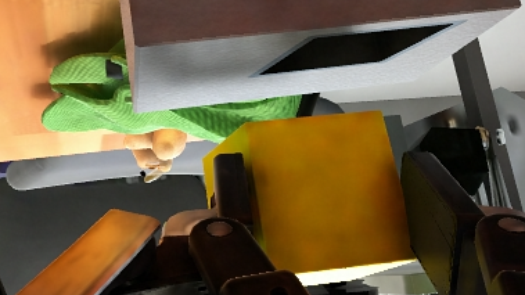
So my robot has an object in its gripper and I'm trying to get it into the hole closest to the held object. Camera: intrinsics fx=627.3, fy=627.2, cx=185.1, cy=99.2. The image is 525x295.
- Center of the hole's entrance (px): (350, 50)
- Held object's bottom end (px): (287, 135)
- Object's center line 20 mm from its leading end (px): (300, 201)
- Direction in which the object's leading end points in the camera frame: [-0.12, -0.91, 0.40]
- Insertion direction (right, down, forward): [-0.14, -0.96, 0.26]
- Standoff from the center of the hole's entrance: 21.4 mm
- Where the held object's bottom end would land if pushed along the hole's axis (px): (274, 66)
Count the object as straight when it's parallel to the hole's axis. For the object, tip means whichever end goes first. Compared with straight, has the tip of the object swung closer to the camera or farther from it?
farther
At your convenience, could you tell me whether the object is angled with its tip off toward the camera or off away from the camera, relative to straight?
Away
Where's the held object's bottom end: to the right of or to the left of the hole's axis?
Left
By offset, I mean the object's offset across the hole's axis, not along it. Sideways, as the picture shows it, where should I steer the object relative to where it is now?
Further right
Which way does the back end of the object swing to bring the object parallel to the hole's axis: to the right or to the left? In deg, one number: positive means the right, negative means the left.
-1.4
